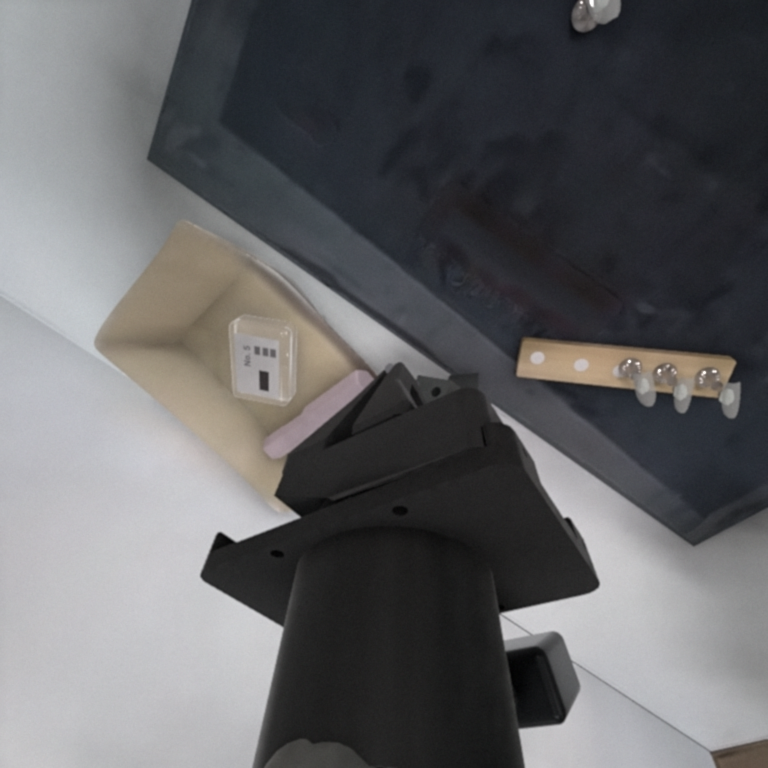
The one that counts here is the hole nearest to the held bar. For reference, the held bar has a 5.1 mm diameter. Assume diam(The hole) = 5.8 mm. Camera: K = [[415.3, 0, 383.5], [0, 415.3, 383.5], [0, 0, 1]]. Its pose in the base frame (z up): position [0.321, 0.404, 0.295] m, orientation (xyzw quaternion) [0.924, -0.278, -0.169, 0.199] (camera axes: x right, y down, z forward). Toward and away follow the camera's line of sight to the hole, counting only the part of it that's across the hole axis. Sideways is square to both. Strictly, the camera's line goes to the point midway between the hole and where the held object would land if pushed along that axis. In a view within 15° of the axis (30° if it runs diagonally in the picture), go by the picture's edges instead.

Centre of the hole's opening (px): [436, 391]
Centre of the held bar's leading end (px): [415, 385]
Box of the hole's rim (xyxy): [431, 386, 440, 397]
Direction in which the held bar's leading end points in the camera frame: [0.51, 0.31, 0.80]
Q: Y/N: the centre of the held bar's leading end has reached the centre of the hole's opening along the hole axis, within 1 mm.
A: No
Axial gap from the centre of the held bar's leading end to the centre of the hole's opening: 10.3 mm
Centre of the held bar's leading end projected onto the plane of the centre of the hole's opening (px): [425, 392]
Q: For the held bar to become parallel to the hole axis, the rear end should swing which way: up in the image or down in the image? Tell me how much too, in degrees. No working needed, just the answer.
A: 0°
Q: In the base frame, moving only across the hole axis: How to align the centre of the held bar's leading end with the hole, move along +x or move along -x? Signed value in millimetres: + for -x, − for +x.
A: -6.0
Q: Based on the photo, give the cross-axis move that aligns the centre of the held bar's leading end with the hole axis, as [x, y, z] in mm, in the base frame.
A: [6.0, -1.5, 2.2]
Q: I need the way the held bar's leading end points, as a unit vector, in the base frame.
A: [-0.07, -0.75, -0.65]
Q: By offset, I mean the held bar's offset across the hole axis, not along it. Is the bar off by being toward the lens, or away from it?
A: Away from the lens, 5.5 mm.
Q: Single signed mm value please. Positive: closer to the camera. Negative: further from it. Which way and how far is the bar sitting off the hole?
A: -5.5
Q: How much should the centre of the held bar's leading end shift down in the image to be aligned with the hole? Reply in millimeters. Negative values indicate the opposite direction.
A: -3.5
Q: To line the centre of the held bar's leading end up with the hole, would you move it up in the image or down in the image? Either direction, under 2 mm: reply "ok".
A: Up
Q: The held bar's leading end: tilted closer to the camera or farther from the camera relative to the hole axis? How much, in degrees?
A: 7° farther
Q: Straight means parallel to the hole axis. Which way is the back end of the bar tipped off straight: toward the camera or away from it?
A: The back end is tipped toward the camera.
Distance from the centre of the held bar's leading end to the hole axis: 6.5 mm
